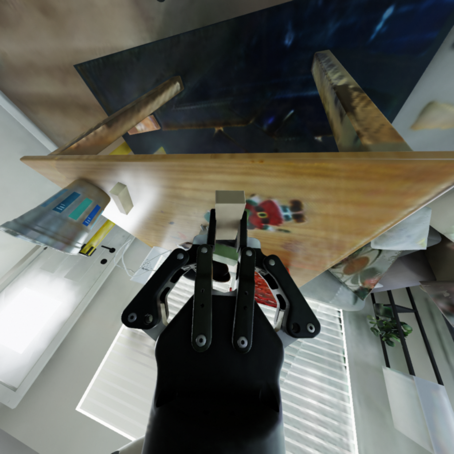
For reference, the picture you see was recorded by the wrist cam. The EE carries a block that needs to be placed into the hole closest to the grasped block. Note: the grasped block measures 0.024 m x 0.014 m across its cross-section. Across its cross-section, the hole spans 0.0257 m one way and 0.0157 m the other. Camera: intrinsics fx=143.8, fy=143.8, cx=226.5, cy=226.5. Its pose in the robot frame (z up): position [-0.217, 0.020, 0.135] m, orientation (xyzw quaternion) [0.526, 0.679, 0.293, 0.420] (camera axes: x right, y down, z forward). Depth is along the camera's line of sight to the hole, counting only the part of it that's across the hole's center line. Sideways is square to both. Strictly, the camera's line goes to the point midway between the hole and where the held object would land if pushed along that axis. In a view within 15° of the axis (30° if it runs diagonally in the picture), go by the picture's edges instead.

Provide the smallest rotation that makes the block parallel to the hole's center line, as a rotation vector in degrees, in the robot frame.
[0, -2, -6]

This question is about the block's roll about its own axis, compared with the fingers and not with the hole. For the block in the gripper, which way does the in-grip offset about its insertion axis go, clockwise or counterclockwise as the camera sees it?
counterclockwise

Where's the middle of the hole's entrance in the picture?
[228, 239]

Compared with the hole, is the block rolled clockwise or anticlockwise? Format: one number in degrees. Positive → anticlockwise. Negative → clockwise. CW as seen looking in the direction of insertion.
17

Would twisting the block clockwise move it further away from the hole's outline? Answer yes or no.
No

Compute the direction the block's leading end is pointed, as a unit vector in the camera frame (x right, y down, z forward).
[-0.06, 0.45, 0.89]

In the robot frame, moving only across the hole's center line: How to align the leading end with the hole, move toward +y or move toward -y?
+y

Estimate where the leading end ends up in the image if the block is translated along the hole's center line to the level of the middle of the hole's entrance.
[224, 237]

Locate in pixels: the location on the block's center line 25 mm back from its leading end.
[226, 225]

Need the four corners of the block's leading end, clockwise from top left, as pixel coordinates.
[215, 229], [234, 229], [235, 239], [215, 240]

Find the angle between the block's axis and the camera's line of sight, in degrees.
24°

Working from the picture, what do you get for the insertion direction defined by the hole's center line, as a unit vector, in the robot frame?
[1.00, -0.08, 0.00]

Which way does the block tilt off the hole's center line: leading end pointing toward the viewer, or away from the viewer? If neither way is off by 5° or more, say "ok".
ok

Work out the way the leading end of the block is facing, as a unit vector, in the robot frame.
[1.00, 0.03, -0.03]

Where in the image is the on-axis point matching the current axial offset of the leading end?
[229, 237]

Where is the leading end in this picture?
[225, 234]
